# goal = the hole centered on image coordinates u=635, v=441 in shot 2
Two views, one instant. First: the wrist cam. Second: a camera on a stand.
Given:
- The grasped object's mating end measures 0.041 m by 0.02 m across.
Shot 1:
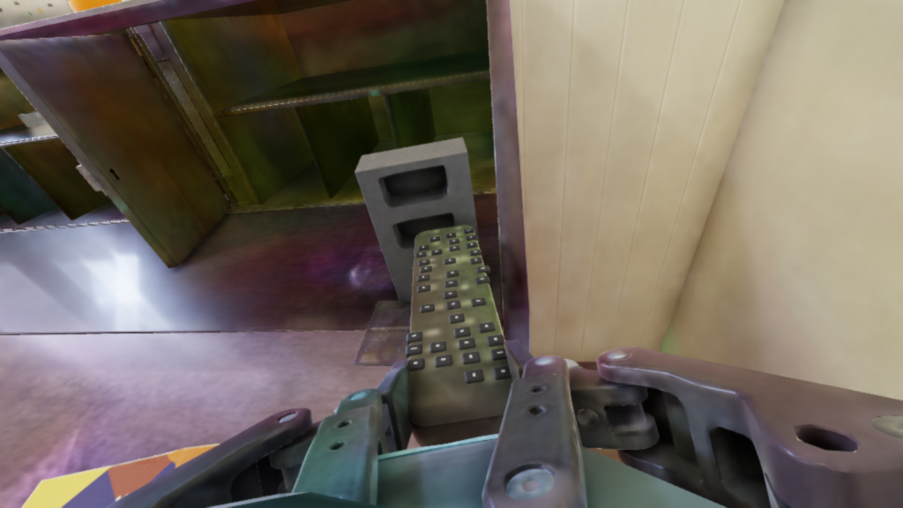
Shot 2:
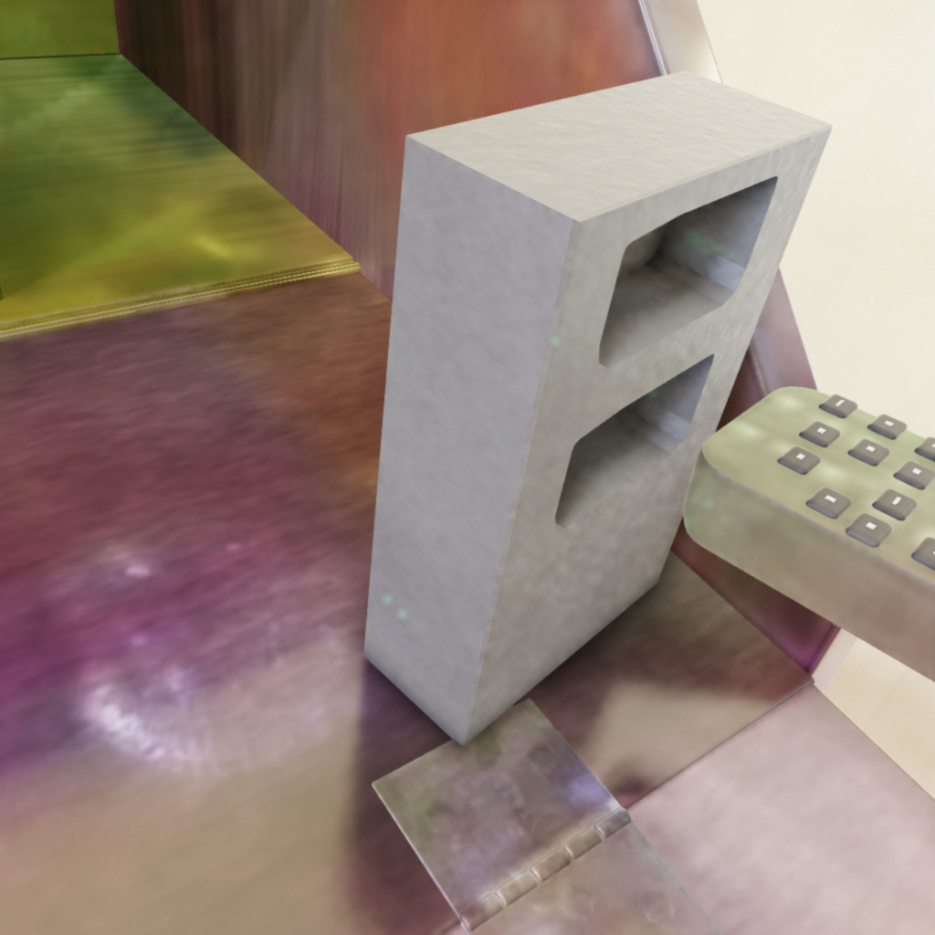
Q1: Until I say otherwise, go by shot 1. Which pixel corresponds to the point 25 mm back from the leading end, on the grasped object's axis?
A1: (447, 256)

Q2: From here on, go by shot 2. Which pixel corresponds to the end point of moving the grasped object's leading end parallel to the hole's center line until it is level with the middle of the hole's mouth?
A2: (676, 417)

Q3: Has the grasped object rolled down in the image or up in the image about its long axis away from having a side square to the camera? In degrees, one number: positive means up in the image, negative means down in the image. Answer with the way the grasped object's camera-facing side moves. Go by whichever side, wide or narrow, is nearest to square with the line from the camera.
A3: -34

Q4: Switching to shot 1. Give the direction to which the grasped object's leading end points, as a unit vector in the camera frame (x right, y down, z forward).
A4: [-0.07, -0.52, 0.85]

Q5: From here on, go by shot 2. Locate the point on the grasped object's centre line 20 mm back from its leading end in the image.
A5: (824, 497)

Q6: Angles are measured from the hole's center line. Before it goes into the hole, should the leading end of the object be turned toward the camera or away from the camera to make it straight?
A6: toward

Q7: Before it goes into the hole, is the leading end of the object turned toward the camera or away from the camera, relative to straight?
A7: away

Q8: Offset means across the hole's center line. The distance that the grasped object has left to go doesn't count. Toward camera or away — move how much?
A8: 11.9 mm toward the camera.

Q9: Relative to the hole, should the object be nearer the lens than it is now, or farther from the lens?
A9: Nearer

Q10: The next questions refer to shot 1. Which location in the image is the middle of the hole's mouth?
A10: (425, 231)

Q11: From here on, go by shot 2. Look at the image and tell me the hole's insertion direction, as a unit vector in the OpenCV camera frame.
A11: [-0.71, -0.52, 0.47]

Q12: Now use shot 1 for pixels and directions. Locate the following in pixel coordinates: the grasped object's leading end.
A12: (445, 238)

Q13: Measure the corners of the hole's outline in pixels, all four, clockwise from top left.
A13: (391, 223), (452, 212), (457, 239), (399, 249)

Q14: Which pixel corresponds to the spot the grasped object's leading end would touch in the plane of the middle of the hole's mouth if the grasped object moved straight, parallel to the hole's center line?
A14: (444, 229)

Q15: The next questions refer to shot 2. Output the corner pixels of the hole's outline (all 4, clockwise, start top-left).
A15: (575, 436), (716, 351), (682, 445), (549, 539)

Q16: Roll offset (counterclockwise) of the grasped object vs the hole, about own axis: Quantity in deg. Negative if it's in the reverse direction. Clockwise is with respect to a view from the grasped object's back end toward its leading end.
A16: -1

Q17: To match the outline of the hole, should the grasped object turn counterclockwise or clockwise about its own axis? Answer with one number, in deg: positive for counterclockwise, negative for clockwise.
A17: 1

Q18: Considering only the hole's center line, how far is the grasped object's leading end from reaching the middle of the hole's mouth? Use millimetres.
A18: 12.5 mm

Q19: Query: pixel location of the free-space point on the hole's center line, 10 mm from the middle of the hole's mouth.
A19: (679, 469)

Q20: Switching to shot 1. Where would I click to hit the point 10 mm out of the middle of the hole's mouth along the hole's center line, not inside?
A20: (425, 239)

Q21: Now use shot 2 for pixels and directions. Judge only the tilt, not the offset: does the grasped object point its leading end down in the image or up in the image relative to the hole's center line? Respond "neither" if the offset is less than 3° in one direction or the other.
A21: down

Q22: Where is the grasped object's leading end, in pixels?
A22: (729, 448)

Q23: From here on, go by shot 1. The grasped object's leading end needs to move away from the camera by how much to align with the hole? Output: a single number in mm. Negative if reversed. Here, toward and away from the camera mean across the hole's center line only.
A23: 1.2
